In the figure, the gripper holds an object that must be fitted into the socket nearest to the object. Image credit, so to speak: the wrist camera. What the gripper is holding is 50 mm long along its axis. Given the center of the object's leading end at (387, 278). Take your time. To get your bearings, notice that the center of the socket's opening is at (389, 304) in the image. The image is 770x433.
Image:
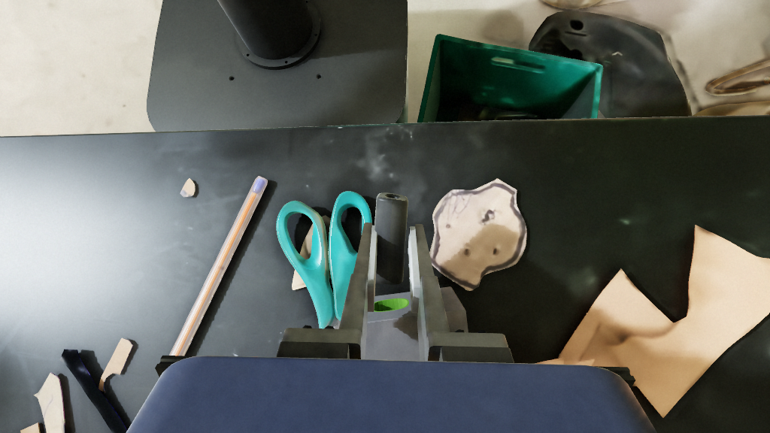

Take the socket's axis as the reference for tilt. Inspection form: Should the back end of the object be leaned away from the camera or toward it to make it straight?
The back end should be leaned 14° away from the camera.

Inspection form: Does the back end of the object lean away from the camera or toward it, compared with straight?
The back end leans 14° toward the camera.

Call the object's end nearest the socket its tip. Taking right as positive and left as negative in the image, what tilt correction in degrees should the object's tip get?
11°

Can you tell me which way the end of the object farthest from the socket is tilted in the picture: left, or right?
Right

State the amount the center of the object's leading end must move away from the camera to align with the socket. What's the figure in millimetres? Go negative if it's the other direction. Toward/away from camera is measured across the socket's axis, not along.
-5.6
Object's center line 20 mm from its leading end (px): (389, 246)
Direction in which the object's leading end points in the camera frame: [-0.07, 0.94, 0.33]
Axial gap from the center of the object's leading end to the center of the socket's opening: 14.0 mm
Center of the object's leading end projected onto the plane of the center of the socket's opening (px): (390, 301)
